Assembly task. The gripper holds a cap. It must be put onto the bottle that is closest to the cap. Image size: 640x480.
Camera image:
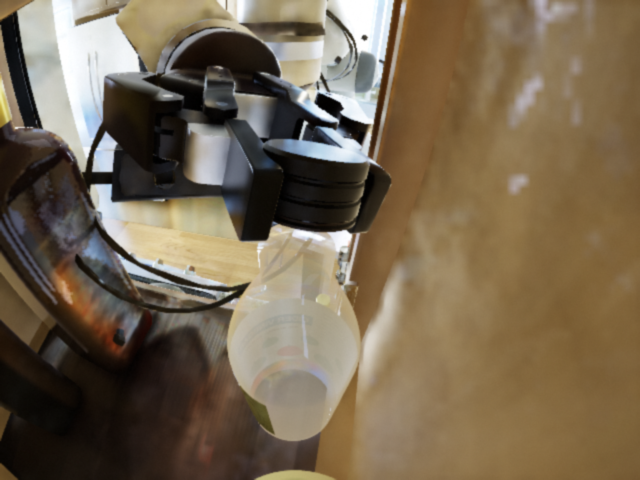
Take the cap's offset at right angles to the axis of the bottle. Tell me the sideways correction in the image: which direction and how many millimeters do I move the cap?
Left, 2 mm
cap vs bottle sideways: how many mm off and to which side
2 mm, right
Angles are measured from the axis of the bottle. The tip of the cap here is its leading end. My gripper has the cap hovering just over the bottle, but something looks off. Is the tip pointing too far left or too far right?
Too far left.
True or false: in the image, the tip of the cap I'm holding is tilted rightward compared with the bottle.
False
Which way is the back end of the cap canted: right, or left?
It's canted right.
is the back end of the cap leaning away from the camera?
yes
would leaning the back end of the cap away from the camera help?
no
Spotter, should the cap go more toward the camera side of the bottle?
Yes
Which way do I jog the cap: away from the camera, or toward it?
toward
